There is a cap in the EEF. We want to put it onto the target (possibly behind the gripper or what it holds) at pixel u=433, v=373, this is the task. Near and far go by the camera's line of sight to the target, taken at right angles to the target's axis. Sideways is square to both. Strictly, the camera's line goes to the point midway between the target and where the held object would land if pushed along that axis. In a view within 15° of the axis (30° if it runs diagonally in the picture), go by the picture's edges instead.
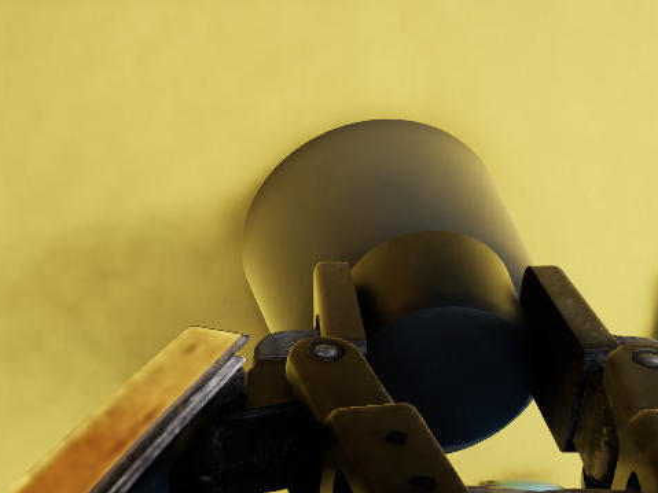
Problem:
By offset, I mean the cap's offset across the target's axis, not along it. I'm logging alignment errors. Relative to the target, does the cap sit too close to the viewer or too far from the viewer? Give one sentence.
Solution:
It sits too close to the viewer.

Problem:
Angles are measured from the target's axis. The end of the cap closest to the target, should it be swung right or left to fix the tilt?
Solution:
It should be swung left.
